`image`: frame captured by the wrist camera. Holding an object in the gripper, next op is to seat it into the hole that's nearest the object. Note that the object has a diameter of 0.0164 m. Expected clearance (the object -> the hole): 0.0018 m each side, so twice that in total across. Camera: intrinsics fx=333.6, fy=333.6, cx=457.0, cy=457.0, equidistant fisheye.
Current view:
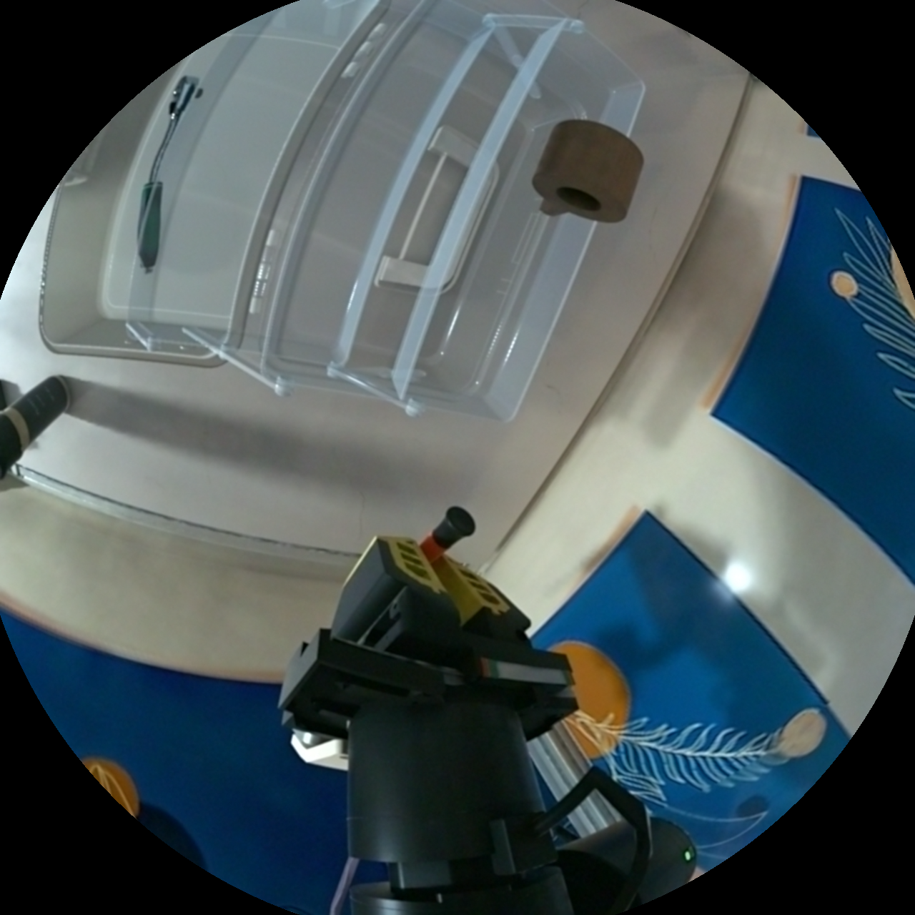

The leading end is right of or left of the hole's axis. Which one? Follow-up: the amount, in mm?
5.2 mm right
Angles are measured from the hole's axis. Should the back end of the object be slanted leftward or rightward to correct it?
It should be slanted rightward.
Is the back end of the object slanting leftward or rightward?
It slants leftward.
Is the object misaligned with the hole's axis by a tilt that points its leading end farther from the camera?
No
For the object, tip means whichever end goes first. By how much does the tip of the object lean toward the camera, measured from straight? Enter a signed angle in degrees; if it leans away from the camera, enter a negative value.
5°
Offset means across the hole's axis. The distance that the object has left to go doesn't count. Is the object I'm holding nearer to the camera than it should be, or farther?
It's nearer than it should be.
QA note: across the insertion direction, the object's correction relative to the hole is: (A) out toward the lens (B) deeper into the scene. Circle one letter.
B
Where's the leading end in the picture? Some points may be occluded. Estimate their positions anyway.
(462, 519)
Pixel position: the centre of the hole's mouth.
(578, 199)
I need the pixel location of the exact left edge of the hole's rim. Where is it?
(555, 190)
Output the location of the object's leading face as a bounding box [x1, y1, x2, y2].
[447, 504, 476, 534]
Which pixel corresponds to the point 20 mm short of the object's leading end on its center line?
(439, 541)
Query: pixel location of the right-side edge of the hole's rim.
(601, 208)
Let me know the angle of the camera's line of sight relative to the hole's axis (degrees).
66
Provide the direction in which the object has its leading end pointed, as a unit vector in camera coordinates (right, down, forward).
[0.57, -0.65, -0.50]
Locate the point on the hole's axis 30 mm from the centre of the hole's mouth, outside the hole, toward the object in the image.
(556, 258)
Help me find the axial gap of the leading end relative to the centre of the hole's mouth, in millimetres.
149.5
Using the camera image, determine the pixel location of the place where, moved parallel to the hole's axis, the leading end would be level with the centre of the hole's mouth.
(596, 190)
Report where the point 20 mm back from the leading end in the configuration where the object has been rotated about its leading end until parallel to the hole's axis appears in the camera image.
(449, 549)
